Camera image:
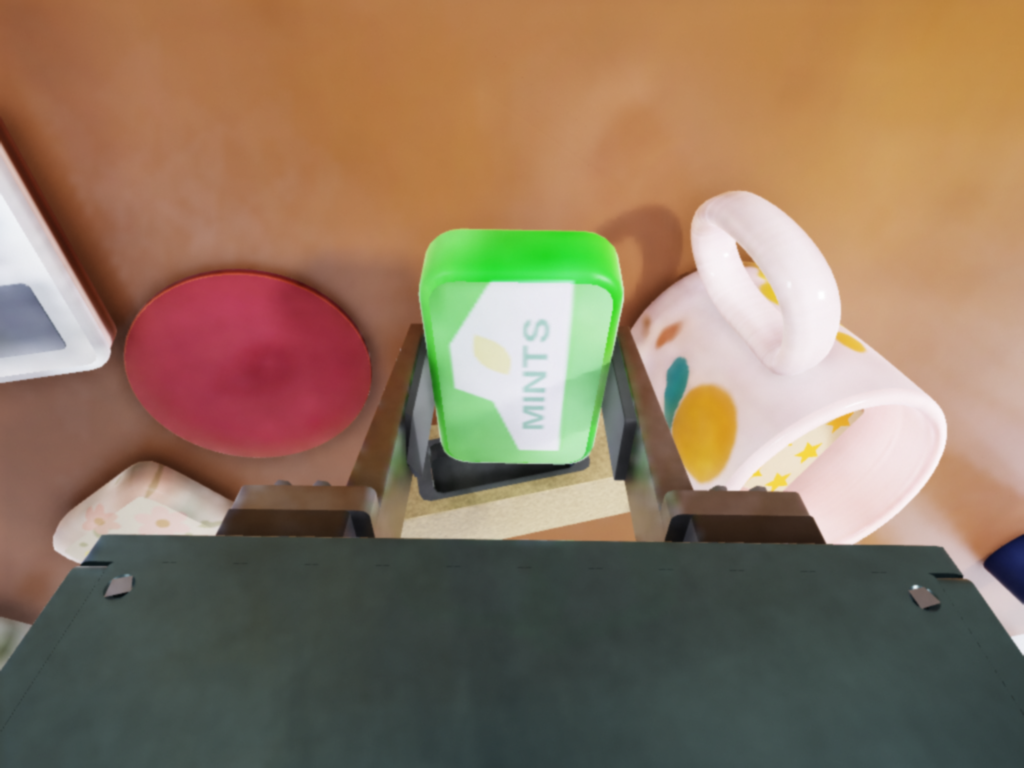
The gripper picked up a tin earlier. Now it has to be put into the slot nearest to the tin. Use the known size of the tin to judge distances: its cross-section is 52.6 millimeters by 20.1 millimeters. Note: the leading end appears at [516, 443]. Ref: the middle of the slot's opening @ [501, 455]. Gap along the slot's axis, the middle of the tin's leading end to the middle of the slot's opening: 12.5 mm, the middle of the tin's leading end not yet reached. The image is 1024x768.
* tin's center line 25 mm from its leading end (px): [518, 400]
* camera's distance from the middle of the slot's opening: 21.9 cm
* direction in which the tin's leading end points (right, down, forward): [-0.01, 0.66, 0.75]
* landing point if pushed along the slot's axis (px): [516, 461]
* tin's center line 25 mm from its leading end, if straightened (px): [517, 402]

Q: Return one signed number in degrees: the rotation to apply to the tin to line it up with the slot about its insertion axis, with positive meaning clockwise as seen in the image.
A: -14

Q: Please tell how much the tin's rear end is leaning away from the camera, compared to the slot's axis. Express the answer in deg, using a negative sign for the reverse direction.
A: 2

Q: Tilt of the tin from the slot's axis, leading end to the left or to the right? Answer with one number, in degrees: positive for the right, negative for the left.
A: 0

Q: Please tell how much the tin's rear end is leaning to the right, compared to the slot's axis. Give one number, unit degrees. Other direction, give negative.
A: 0

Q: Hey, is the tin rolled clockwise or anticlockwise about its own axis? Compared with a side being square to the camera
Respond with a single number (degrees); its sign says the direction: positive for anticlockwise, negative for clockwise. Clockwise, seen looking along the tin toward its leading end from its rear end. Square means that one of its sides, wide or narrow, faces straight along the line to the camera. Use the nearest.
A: 1

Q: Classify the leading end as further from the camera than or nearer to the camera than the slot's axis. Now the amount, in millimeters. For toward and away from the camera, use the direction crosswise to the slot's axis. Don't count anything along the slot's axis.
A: 2.6 mm nearer

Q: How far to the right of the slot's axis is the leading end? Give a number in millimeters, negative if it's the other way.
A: 5.8

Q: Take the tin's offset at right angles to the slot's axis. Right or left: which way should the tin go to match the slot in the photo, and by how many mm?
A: Left, 5.8 mm
